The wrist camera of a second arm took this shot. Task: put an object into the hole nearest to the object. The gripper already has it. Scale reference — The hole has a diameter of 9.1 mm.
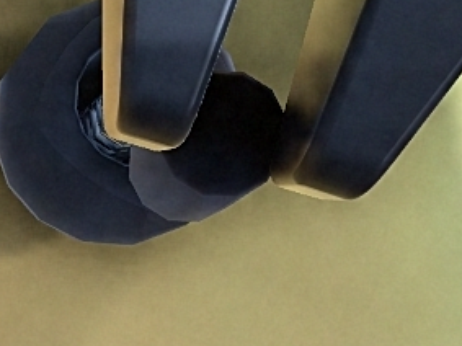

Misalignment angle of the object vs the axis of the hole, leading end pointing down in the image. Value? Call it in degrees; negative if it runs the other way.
-1
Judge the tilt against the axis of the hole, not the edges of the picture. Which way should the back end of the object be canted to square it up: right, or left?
It should be canted right.
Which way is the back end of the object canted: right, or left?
It's canted left.
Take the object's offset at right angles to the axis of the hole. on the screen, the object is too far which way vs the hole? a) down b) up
a
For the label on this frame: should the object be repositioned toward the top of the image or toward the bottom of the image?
Top
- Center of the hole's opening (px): (143, 99)
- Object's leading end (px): (185, 166)
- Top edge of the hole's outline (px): (142, 33)
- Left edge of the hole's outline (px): (76, 99)
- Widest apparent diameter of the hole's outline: 133 px
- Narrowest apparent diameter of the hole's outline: 129 px
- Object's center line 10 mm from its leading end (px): (215, 140)
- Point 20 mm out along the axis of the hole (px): (238, 20)
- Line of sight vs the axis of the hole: 20°
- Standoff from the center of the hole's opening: 2.7 mm
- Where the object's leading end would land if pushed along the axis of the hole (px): (173, 173)
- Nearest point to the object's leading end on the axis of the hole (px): (154, 90)
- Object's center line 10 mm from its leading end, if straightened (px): (233, 136)
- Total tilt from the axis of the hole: 7°
